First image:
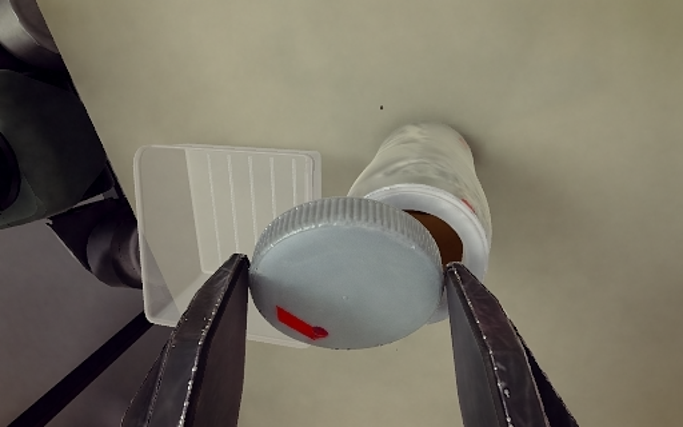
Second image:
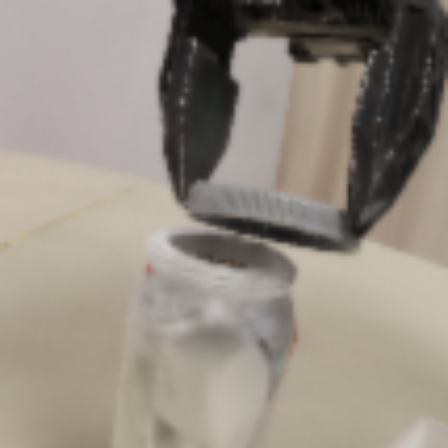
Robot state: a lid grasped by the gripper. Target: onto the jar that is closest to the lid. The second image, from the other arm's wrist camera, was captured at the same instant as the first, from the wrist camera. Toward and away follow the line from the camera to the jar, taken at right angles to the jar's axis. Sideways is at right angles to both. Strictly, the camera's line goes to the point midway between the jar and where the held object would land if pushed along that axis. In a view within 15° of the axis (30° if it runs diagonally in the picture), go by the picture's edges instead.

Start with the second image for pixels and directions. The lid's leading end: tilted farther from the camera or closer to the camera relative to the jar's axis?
Closer
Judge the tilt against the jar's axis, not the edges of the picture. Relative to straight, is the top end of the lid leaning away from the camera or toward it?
It leans 20 degrees away from the camera.
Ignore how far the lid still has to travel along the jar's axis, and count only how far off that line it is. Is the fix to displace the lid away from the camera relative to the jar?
Yes
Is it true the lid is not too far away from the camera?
Yes
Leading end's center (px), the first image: (346, 270)
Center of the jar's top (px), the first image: (407, 263)
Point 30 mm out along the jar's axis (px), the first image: (396, 326)
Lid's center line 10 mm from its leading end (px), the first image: (345, 299)
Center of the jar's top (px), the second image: (224, 248)
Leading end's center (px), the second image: (273, 233)
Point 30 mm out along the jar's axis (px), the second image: (239, 154)
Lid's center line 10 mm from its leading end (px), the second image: (278, 200)
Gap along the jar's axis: 10.5 mm
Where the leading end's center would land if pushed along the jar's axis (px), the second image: (266, 266)
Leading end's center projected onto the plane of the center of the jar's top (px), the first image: (354, 253)
